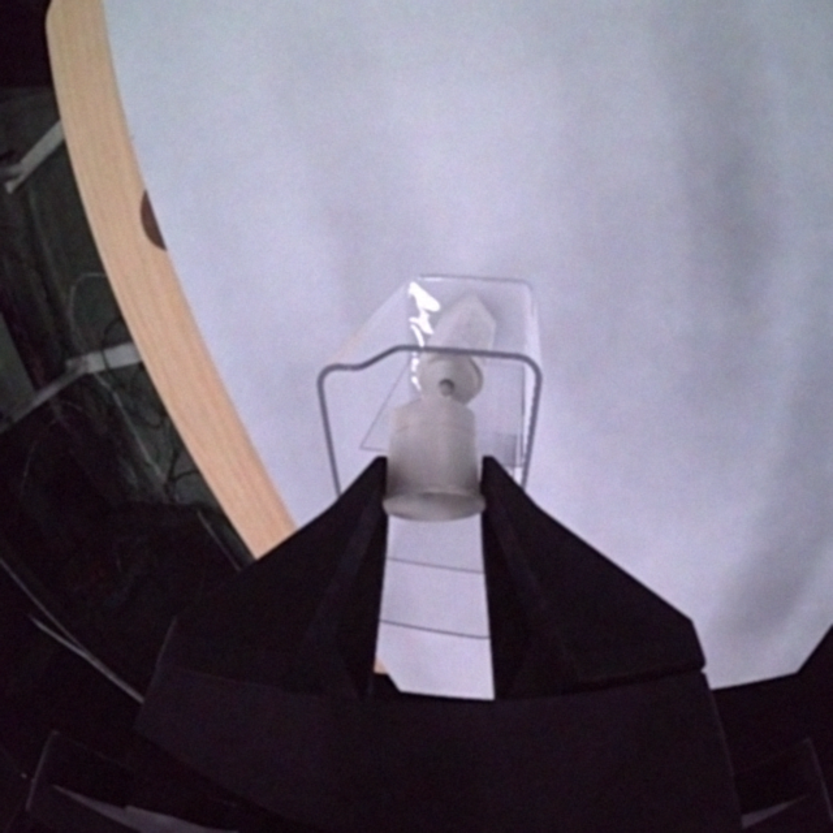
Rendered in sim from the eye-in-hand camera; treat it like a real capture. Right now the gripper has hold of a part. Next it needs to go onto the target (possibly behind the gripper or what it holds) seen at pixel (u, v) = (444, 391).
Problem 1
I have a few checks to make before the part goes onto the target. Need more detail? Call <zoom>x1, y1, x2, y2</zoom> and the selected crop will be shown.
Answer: <zoom>310, 320, 540, 550</zoom>
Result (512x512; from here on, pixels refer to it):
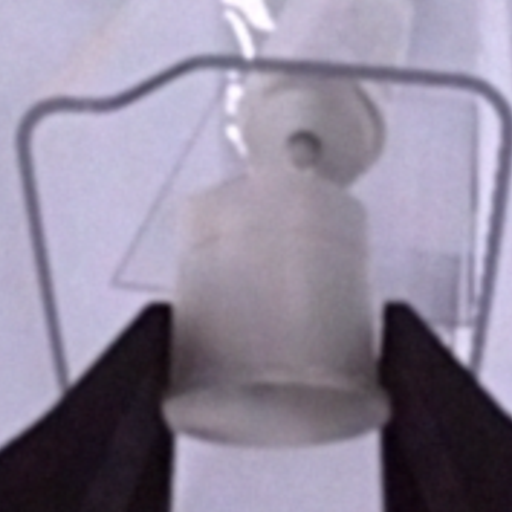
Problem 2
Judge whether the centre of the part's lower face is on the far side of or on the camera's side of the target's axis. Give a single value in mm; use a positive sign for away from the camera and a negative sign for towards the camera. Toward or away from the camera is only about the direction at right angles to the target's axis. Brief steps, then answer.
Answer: Leading end at [274, 219], target at [299, 159]
Gap along the axis ≈ 21.4 mm
Pushed straight on, it lands at [302, 139]
Its miss has a component of 19.2 px towards the camera
Scale that way ≈ 5.91 px/mm
Offset = 19.2 / 5.91 = 3.2 mm
Answer: -3.2
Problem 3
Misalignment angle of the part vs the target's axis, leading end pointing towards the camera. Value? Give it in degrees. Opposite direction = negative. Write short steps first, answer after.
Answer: If it were straight, the part would be seen about 35° from end-on
It's seen about 61° from end-on
Its back end leans 61 - 35 = 26° away from the camera, so its leading end points towards the camera
Answer: +26
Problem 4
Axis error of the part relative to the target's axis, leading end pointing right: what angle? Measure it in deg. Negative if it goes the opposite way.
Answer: -18
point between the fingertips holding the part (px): [277, 338]
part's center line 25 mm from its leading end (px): [274, 409]
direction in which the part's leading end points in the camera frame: [0.02, -0.87, 0.49]
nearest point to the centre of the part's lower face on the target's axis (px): [270, 240]
